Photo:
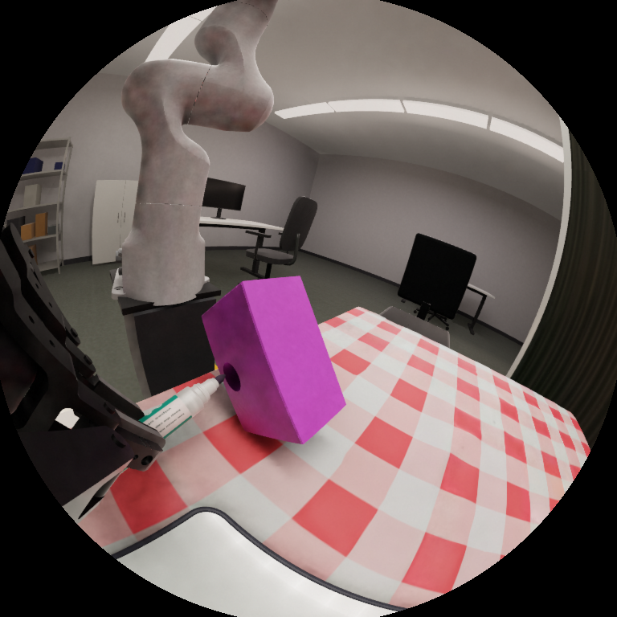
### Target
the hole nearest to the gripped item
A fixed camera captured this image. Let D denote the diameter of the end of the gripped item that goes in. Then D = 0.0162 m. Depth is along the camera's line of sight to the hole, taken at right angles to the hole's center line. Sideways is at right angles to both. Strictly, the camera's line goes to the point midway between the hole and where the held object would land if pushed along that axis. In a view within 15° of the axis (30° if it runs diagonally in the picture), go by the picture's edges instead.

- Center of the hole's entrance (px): (231, 377)
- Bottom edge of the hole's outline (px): (237, 391)
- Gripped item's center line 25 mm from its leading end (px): (196, 396)
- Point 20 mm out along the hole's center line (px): (204, 388)
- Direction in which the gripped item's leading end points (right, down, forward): [0.47, -0.34, 0.81]
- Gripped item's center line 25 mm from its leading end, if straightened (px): (191, 388)
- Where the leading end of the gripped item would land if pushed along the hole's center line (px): (228, 373)
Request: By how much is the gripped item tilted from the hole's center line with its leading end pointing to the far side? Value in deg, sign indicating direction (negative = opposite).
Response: +3
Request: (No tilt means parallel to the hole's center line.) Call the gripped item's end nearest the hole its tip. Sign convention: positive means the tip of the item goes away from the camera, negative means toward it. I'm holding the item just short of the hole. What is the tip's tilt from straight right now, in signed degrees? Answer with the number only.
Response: 3
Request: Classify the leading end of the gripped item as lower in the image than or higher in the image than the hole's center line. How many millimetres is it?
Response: 2.9 mm higher
